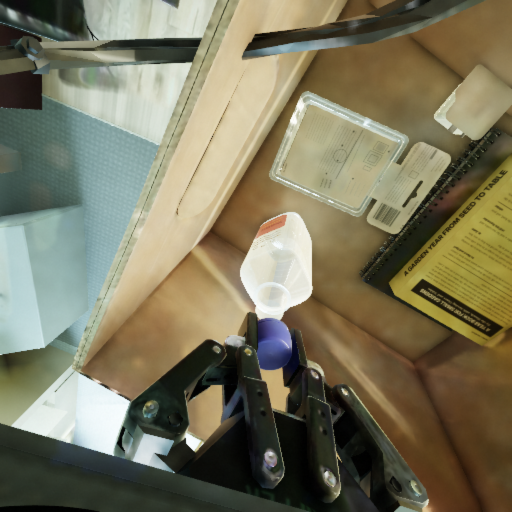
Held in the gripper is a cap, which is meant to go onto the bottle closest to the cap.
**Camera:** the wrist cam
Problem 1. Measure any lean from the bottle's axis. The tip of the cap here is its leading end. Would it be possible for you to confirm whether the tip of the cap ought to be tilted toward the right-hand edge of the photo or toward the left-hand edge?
It ought to be tilted toward the right-hand edge.
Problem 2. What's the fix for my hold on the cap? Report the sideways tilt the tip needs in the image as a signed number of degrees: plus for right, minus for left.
9°
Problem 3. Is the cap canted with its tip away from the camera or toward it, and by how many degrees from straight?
Tip away from the camera, 4°
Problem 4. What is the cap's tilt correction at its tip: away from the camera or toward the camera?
The tip needs 4° toward the camera.
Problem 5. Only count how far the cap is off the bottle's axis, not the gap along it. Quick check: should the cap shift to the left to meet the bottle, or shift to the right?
It should shift to the left.
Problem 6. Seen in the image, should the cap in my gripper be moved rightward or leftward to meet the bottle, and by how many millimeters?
Leftward, 3.1 mm
